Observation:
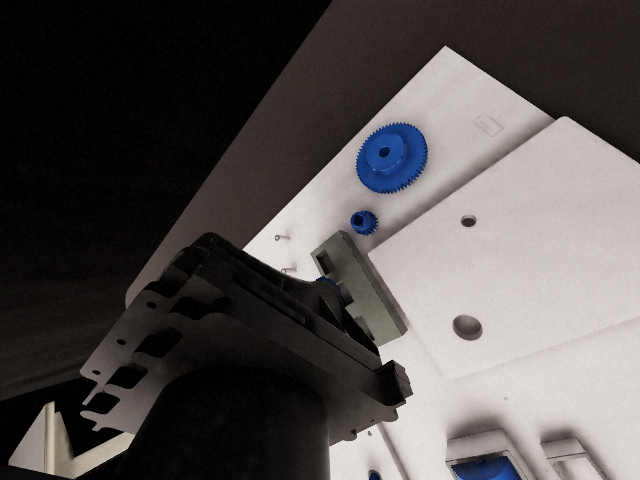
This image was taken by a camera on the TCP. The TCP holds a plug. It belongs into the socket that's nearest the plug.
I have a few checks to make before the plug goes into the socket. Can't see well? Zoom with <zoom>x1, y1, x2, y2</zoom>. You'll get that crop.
<zoom>280, 240, 380, 340</zoom>
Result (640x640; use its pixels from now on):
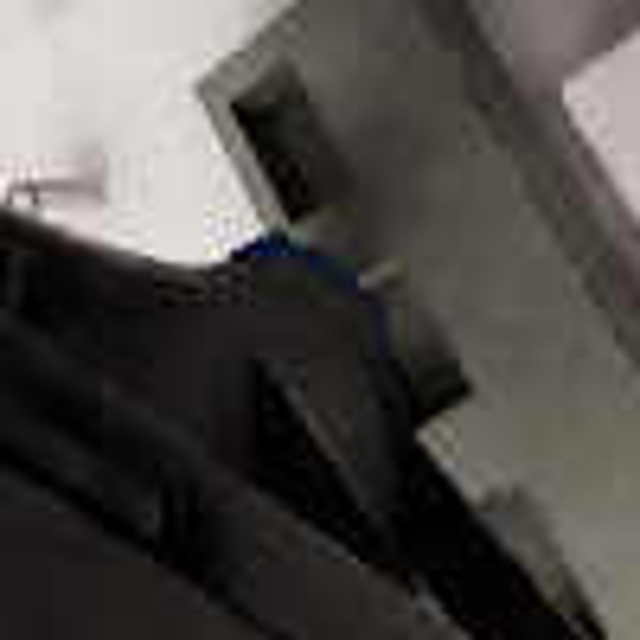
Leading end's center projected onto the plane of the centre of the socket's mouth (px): (353, 292)

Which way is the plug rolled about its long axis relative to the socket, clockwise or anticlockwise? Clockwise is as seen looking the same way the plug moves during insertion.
Anticlockwise

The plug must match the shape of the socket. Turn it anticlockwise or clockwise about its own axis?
Clockwise
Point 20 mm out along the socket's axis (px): (326, 361)
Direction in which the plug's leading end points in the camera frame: [0.39, -0.03, 0.92]
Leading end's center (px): (333, 295)
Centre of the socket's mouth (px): (398, 344)
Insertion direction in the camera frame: [0.55, 0.10, 0.83]

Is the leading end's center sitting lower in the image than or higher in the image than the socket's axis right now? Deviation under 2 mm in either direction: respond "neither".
Higher

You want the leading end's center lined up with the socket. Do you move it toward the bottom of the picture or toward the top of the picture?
Down
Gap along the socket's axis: 5.7 mm

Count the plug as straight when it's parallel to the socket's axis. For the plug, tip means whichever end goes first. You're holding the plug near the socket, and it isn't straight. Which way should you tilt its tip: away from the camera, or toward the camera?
toward

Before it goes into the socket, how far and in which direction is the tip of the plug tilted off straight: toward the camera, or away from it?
9° away from the camera

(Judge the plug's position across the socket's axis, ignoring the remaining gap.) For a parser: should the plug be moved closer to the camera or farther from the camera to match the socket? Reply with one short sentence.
It should be moved closer to the camera.

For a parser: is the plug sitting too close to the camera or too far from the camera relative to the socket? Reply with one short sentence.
It is too far from the camera.

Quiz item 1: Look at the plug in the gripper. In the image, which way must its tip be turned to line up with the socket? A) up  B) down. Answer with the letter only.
B

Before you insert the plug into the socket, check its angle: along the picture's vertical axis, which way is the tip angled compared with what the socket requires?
Up
